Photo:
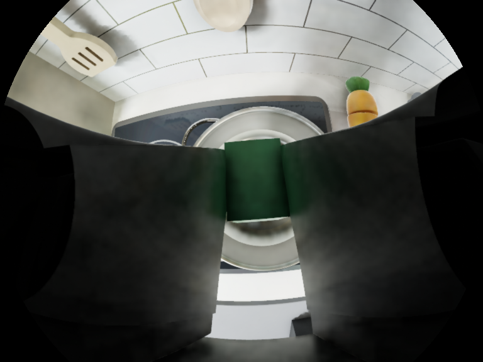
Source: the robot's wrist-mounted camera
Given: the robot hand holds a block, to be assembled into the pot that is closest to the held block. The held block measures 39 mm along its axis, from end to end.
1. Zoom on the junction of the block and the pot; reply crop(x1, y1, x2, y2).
crop(90, 20, 390, 320)
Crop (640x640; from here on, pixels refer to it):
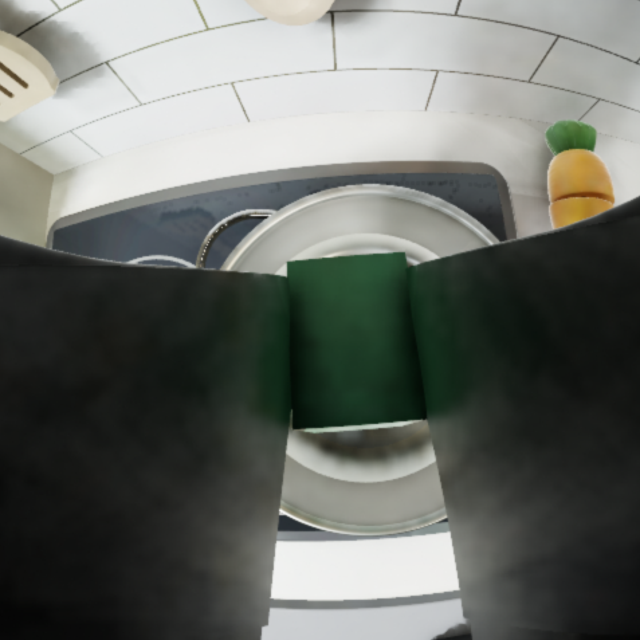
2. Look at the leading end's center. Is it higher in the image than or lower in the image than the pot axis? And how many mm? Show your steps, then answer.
Leading end at (353, 370), pot at (375, 364)
Gap along the axis ≈ 5.3 mm
Pushed straight in, it lands at (353, 369)
Its miss has a component of 4.5 px toward the bottom of the picture
Scale that way ≈ 3.16 px/mm
Offset = 4.5 / 3.16 = 1.4 mm
=> 1.4 mm lower
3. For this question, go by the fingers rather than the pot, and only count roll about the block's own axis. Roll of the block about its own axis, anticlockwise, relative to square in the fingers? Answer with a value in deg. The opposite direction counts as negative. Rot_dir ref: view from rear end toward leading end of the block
1
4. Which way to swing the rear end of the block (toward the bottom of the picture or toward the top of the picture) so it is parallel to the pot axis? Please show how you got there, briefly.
Leading end at (353, 370)
30 mm back along its center line: (353, 345)
If it were straight, that would be at (355, 379)
The difference has a component of 34.1 px toward the top of the picture
At about 4.52 px/mm, that's 34.1 / 4.52 = 7.5 mm
Its rear end leans asin(7.5 / 30) = 14° that way, so its leading end points toward the bottom of the picture
=> down
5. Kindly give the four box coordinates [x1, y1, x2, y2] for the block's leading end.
[307, 311, 401, 432]
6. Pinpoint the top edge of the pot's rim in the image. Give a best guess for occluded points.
(372, 191)
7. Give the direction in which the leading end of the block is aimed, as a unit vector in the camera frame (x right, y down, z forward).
[0.08, 0.26, 0.96]
